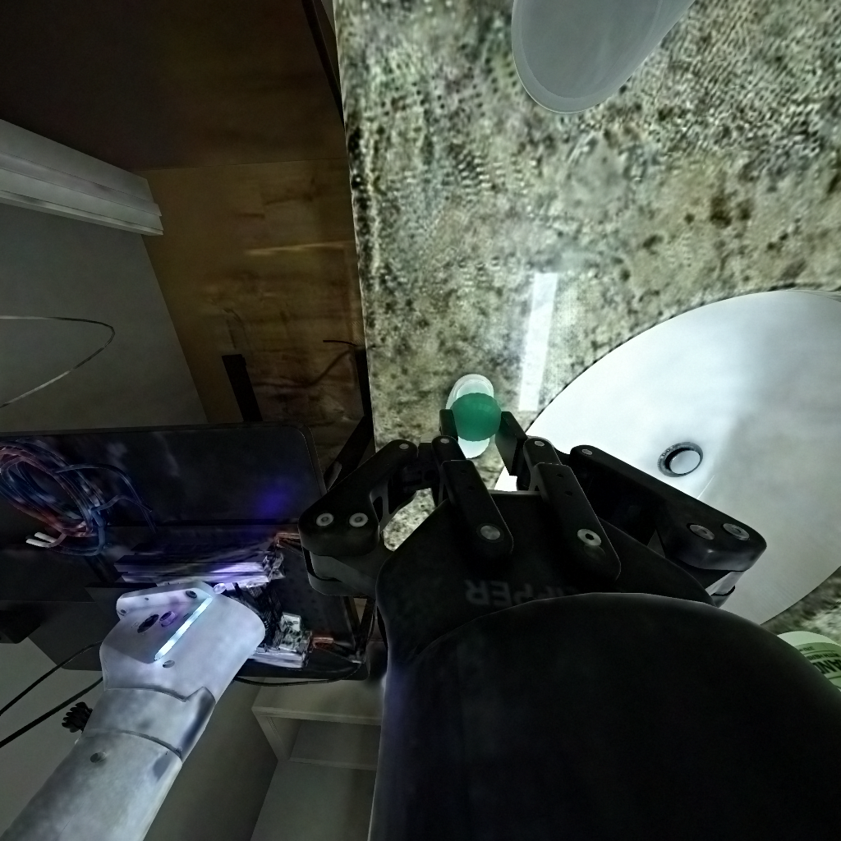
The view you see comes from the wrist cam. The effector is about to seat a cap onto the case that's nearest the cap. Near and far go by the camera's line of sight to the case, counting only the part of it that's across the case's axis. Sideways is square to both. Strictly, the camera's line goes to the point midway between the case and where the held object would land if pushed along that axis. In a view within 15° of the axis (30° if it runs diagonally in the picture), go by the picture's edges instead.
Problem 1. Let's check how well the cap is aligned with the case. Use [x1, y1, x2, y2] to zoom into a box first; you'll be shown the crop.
[430, 360, 540, 470]
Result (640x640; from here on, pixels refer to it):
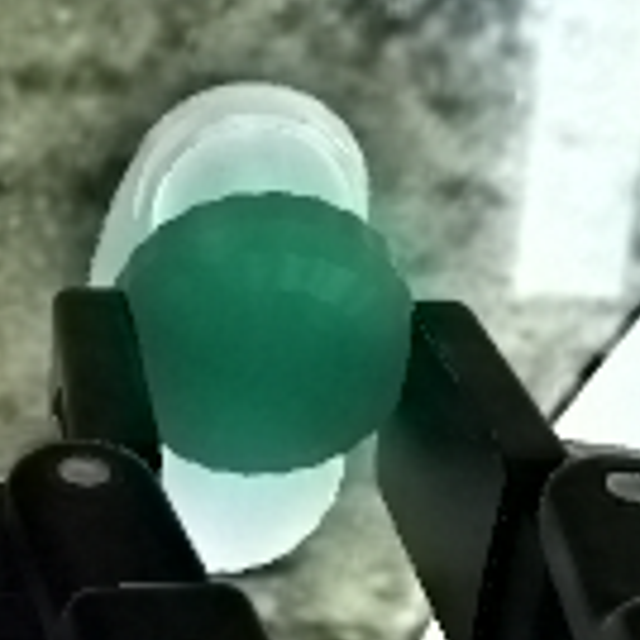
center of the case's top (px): (252, 224)
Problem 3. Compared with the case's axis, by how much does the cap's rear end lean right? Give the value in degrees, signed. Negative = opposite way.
-5.8
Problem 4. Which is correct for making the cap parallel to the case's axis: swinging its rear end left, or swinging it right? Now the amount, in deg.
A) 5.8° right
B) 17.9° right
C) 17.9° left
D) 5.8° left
A
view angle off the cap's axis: 36.2°
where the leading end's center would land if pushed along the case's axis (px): (234, 242)
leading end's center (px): (257, 318)
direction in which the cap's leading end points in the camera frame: [0.08, -0.60, 0.79]
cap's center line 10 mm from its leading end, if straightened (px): (268, 355)
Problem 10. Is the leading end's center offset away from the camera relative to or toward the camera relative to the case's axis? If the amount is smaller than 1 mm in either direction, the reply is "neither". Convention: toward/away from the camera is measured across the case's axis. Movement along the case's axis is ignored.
away
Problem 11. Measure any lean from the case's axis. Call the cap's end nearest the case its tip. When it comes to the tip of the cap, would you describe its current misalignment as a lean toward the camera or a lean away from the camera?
Toward
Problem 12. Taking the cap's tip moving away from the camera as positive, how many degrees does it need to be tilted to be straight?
12.5°
